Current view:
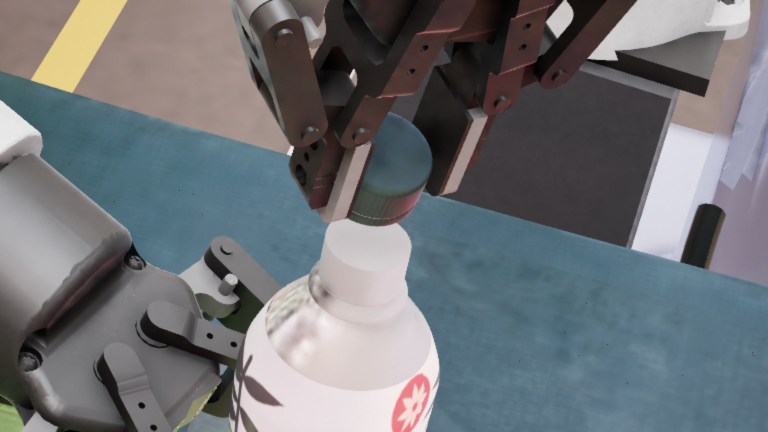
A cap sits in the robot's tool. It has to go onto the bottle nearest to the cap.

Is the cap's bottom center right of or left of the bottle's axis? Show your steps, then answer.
Bottom at [367, 182], bottle at [368, 240]
Gap along the axis ≈ 24.4 mm
Pushed straight on, it lands at [355, 242]
Its miss has a component of 12.8 px left
Scale that way ≈ 3.25 px/mm
Offset = 12.8 / 3.25 = 3.9 mm
Answer: Left
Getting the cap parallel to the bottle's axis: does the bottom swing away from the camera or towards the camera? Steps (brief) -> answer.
Bottom at [367, 182]
10 mm back along its center line: [377, 164]
If it were straight, that would be at [372, 157]
The difference has a component of 5.1 px towards the camera
At about 2.09 px/mm, that's 5.1 / 2.09 = 2.4 mm
Its top leans asin(2.4 / 10) = 14° that way, so its bottom points away from the camera
Answer: Towards
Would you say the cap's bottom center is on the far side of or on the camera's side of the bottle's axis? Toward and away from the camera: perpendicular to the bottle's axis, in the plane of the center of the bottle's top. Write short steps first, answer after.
Bottom at [367, 182], bottle at [368, 240]
Gap along the axis ≈ 24.4 mm
Pushed straight on, it lands at [355, 242]
Its miss has a component of 4.8 px towards the camera
Scale that way ≈ 2.11 px/mm
Offset = 4.8 / 2.11 = 2.3 mm
Answer: Camera's side
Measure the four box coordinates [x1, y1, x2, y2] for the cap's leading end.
[317, 138, 417, 227]
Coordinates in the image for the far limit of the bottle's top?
[374, 213]
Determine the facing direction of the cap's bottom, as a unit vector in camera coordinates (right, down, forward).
[-0.30, 0.52, 0.80]
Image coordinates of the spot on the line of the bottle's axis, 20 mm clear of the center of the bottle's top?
[379, 191]
